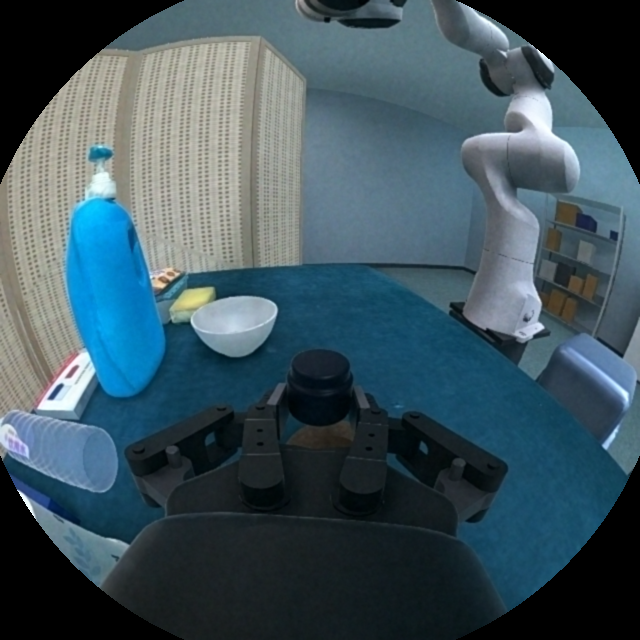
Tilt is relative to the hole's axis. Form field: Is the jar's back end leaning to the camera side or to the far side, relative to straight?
The back end leans 7° to the far side.

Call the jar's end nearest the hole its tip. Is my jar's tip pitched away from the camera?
No.

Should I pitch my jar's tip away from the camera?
Yes.

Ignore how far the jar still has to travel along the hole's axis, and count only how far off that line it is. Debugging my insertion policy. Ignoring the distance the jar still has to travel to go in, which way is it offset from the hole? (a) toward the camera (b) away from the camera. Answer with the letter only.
b

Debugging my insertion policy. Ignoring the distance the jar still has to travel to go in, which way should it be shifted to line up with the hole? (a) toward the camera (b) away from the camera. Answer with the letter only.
a

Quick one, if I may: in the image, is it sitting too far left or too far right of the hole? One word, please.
left
